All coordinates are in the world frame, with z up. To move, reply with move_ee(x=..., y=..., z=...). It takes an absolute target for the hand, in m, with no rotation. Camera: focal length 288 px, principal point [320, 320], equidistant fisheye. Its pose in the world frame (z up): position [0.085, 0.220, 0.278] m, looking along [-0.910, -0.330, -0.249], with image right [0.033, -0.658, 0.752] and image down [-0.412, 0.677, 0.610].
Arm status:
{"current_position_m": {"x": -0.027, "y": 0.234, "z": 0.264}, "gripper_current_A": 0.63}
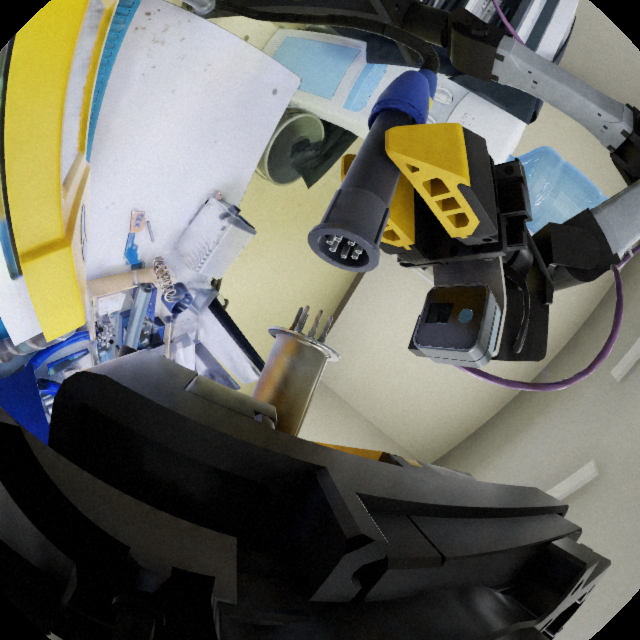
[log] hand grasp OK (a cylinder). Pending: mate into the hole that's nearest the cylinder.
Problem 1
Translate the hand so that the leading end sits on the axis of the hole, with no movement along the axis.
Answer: move_ee(x=-0.021, y=0.235, z=0.265)
